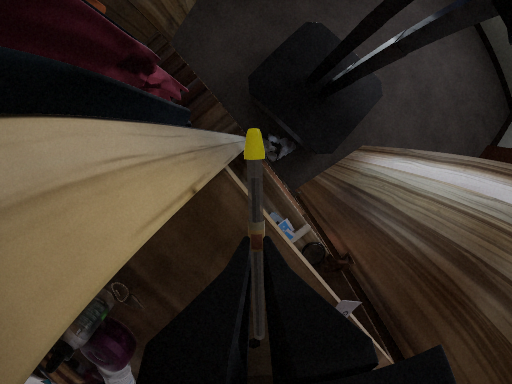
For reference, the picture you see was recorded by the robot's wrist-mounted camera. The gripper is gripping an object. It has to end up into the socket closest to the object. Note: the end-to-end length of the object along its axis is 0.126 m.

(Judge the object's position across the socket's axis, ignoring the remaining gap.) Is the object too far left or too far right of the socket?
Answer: right
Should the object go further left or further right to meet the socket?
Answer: left
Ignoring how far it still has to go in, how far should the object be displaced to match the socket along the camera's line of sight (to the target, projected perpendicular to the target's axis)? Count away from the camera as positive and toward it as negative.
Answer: +4.8 mm
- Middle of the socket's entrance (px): (253, 343)
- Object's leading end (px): (259, 336)
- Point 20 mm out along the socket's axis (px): (252, 325)
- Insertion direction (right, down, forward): [0.04, 0.97, 0.24]
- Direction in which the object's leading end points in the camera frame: [0.03, 0.97, 0.24]
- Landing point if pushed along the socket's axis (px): (260, 347)
